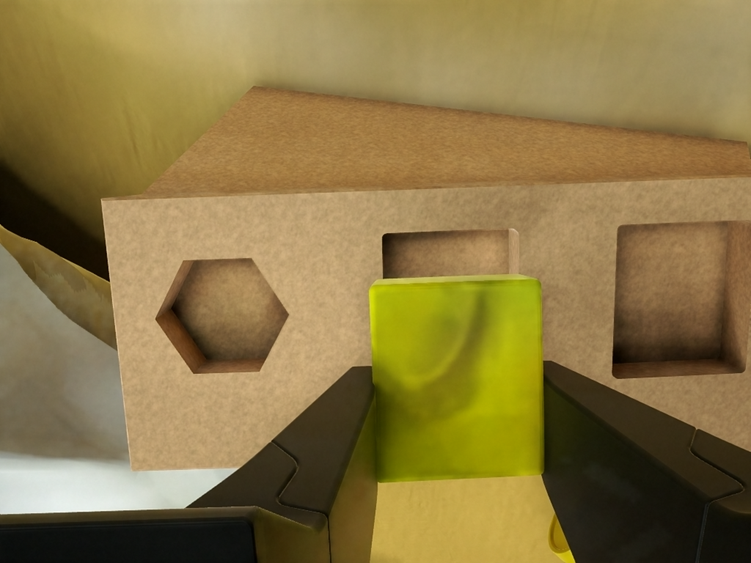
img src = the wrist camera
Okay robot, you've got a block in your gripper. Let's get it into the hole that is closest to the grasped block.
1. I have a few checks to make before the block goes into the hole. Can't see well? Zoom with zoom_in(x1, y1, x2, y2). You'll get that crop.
zoom_in(190, 160, 590, 560)
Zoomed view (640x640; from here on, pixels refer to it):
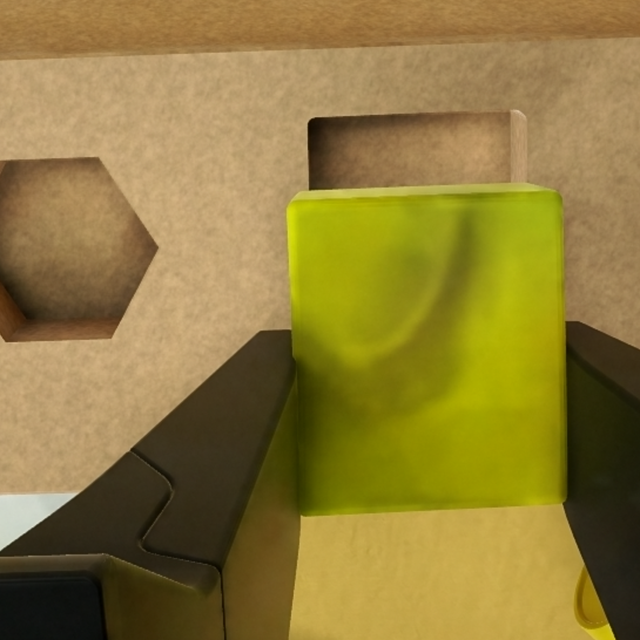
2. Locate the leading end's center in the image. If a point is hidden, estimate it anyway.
[414, 323]
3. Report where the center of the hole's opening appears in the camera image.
[417, 238]
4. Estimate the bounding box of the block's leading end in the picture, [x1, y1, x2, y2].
[291, 181, 534, 461]
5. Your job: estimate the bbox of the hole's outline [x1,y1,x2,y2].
[305, 108, 527, 362]
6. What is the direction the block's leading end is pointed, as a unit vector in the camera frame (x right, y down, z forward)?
[0.00, -0.10, 1.00]
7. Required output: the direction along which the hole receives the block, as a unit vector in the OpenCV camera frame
[0.01, -0.17, 0.98]
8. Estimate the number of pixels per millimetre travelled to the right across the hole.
7.5
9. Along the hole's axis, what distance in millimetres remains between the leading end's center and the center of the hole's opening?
Unclear from nearly end-on: roughly 16 to 30 mm. A side view would help.
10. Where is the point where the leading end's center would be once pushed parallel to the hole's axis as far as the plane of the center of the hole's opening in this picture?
[399, 280]
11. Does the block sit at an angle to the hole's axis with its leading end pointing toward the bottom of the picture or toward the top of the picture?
down
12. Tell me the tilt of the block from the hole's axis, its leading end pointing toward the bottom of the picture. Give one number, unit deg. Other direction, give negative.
4
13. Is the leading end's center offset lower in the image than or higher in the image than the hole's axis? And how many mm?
lower, 5.7 mm
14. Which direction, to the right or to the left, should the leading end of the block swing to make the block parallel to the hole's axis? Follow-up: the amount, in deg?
right, 1°
